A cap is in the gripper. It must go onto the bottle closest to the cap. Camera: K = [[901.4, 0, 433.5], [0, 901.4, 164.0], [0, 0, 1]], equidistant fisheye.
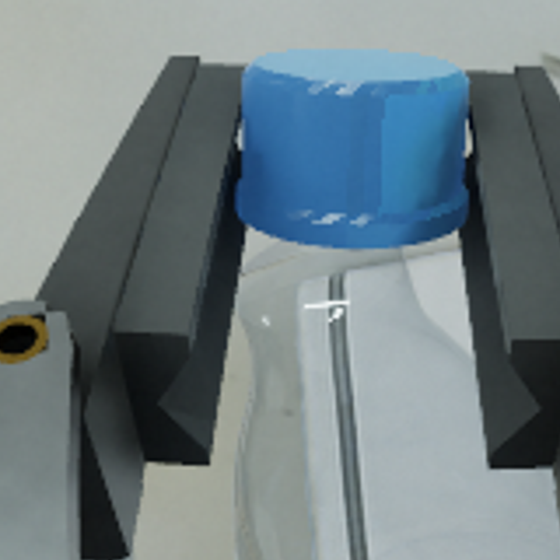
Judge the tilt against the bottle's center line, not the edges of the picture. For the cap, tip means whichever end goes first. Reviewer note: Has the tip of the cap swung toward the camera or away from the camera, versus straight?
The tip has swung 8° toward the camera.
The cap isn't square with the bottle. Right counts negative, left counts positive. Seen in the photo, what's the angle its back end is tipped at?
-17°
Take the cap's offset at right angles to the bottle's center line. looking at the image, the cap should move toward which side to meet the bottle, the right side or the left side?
the left side
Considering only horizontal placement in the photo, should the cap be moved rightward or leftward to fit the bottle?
It should be moved leftward.
